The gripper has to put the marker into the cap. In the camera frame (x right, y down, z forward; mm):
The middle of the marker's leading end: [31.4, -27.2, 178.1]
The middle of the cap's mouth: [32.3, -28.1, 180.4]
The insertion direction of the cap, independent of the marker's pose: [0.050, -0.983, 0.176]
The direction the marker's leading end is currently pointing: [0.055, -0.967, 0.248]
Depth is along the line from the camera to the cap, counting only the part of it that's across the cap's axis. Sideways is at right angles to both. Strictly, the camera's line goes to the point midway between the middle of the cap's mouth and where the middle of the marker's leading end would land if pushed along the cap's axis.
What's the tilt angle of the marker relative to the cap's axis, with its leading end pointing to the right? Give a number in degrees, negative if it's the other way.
0
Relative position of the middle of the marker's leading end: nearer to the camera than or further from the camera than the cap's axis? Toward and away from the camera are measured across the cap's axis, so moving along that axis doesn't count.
Nearer
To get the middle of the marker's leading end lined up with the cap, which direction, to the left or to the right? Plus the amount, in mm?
Right, 0.5 mm
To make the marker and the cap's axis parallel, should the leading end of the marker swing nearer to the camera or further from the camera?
Nearer
